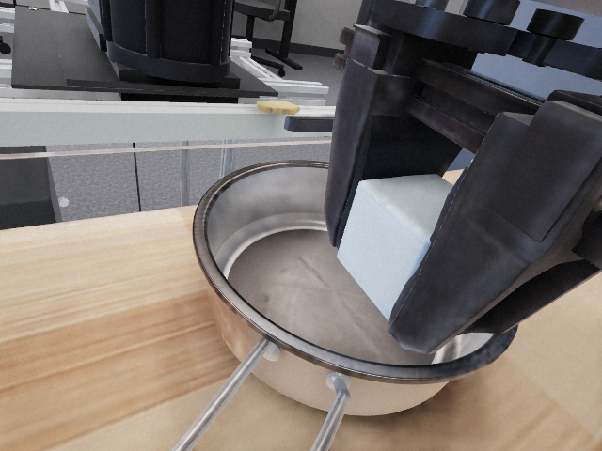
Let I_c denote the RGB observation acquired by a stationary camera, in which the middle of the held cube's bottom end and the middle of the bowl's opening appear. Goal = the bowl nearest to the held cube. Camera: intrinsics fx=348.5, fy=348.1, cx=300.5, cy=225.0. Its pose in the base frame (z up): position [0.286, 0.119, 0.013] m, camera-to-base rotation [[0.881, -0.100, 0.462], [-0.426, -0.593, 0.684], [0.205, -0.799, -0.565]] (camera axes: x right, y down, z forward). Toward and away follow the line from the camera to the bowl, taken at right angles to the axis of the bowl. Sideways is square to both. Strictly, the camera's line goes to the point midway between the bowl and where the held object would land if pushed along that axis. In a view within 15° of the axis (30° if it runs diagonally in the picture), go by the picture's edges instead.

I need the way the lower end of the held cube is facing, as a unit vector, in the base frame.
[0.04, -0.01, -1.00]
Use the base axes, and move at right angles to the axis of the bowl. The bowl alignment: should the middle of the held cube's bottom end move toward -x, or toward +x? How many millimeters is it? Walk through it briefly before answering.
Move to the right ≈ -15.0 mm, along [0.65, -0.76, 0.00]
Move away from the viewer ≈ 15.4 mm, along [0.76, 0.65, 0.00]
x: -15.0 × 0.65 + 15.4 × 0.76 = 2.0 mm
Answer: 2.0 mm +x
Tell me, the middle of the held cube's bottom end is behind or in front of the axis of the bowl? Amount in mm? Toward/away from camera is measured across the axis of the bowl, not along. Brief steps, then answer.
Lower end at [398, 277], bowl at [356, 231]
Gap along the axis ≈ 2.1 mm
Pushed straight in, it lands at [395, 283]
Its miss has a component of 31.6 px toward the viewer
Scale that way ≈ 2.05 px/mm
Offset = 31.6 / 2.05 = 15.4 mm
Answer: 15.4 mm in front
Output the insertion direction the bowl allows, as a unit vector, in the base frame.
[0.00, 0.00, -1.00]
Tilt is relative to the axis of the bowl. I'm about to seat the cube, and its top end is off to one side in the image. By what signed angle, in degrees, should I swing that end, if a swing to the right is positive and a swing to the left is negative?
2°
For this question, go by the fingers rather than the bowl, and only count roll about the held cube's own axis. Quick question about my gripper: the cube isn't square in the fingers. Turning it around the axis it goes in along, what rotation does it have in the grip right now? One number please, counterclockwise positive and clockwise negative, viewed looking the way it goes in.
5°
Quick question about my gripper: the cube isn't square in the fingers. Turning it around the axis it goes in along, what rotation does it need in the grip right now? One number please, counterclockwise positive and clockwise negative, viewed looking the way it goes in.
-5°
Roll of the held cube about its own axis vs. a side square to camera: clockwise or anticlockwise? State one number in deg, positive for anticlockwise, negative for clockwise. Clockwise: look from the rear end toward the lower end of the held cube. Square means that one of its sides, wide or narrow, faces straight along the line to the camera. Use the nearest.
-35
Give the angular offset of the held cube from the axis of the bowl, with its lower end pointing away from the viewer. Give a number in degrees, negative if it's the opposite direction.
1
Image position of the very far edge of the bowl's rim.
[386, 180]
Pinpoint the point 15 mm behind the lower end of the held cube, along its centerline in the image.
[419, 230]
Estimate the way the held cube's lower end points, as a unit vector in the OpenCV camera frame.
[-0.17, 0.80, 0.57]
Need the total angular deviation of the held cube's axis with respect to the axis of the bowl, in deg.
2
